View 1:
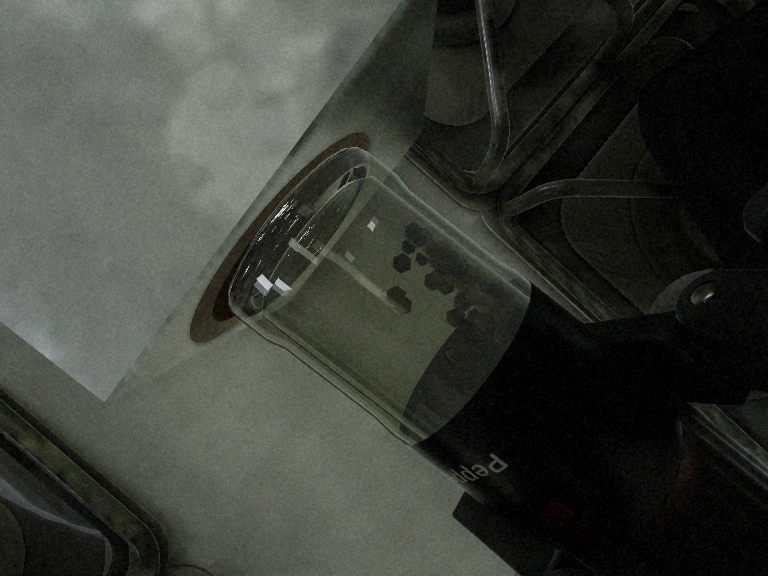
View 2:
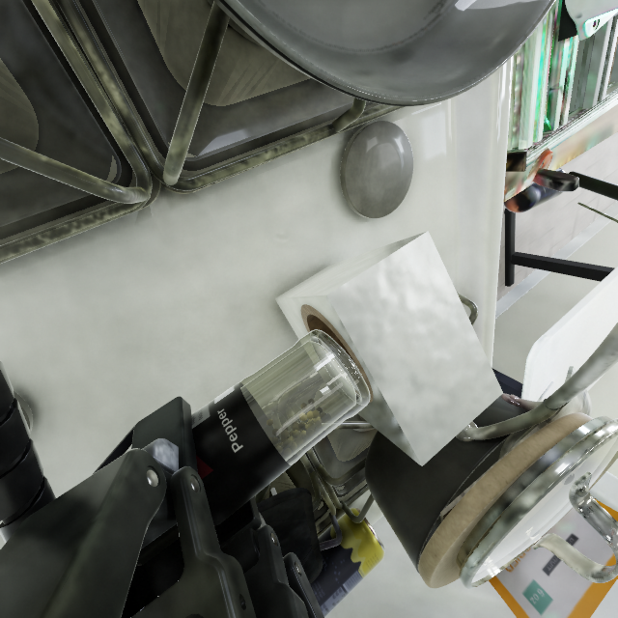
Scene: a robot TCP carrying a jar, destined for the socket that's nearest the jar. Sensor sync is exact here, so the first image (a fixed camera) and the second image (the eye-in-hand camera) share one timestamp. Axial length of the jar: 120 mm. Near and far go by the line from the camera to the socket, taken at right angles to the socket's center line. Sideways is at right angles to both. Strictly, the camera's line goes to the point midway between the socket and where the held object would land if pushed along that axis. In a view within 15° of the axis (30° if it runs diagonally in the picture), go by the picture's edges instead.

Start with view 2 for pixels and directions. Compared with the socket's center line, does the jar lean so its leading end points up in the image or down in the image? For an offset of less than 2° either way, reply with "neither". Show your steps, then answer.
Leading end at [342, 363]
50 mm back along its center line: [254, 429]
If it were straight, that would be at [253, 427]
The difference has a component of 2.2 px down in the image
At about 2.32 px/mm, that's 2.2 / 2.32 = 0.9 mm
Its tail end leans asin(0.9 / 50) = 1° that way, so its leading end points up in the image
Final answer: neither
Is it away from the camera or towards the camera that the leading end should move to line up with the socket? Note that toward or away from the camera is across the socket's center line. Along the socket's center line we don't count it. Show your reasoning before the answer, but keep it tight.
View 2: leading end at [342, 363], socket at [333, 353]
View 1: leading end at [292, 226], socket at [288, 241]
Let g be the gap along the axis, d the offset away from view 2's camera, and s the offset downward in view 2
s ≈ 6.7 mm
In view 2 it looks -0.8 mm out along the axis: 0.97 g + 0.23 d - 0.01 s = -0.8
In view 1 it looks -2.9 mm across the axis (down is positive): -0.53 d - 0.85 s = -2.9
Solving: g = 0.5 mm, d = -5.3 mm
Final answer: away
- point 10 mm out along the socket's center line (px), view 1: [323, 268]
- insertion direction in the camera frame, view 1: [-0.78, -0.63, -0.03]
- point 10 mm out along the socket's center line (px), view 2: [317, 364]
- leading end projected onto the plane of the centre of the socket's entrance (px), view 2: [343, 362]
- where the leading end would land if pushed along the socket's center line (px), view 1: [291, 225]
